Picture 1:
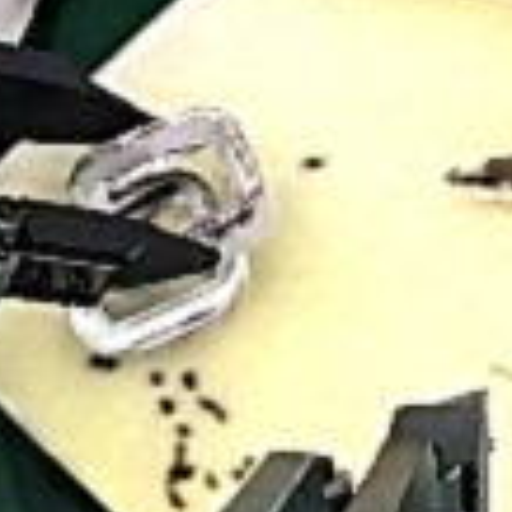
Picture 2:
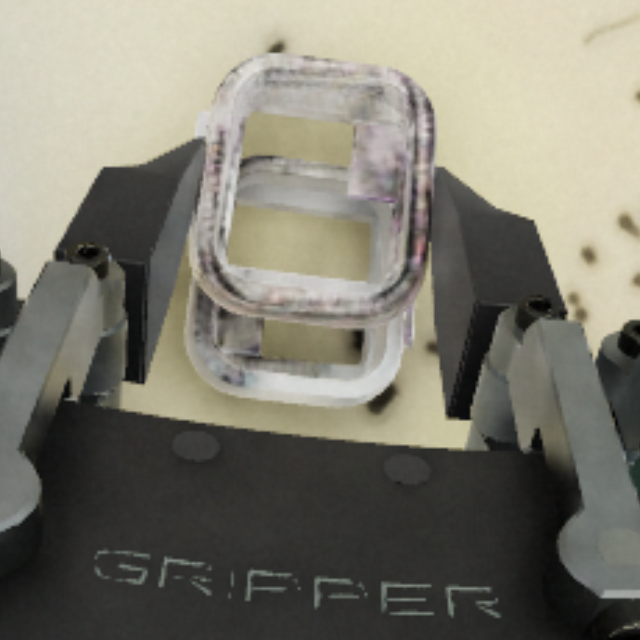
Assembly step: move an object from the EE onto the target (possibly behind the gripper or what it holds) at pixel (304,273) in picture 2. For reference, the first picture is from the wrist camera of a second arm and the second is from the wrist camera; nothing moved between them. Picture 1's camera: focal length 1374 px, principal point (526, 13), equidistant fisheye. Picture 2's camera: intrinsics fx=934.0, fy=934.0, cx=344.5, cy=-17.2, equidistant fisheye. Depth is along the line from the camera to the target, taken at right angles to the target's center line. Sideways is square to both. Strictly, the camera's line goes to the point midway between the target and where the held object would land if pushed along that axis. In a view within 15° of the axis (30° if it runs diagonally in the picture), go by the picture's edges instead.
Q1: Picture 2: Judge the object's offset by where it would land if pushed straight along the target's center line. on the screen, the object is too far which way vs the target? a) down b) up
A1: b

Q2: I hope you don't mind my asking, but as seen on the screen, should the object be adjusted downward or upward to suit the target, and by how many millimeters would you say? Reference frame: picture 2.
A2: Downward, 13.0 mm

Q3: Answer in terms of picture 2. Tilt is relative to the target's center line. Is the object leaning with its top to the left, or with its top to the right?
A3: Top to the left

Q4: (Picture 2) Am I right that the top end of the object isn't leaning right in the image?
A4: Yes

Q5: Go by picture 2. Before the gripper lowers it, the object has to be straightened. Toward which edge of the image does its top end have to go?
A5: Right
